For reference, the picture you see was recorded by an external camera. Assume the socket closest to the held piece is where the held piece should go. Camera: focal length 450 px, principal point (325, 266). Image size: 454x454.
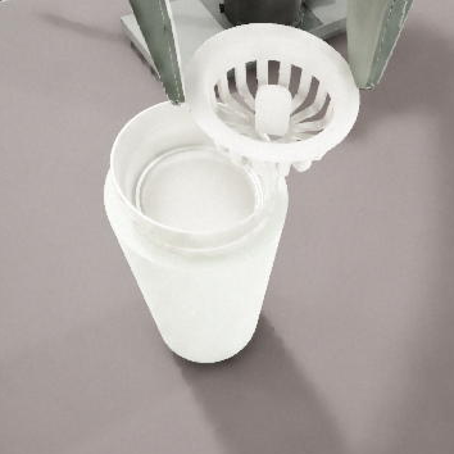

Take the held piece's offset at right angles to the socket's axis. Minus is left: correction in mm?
-20.5 mm

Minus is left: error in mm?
20.5 mm

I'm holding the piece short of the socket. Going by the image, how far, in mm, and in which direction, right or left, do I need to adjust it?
20.5 mm, left

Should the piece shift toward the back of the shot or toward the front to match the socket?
Toward the back

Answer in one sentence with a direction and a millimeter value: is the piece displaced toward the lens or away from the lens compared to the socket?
It is displaced 2.1 mm toward the lens.

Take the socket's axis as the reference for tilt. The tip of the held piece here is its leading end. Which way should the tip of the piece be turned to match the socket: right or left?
Left

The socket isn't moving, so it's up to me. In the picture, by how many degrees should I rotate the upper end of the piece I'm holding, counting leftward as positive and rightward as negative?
-3°
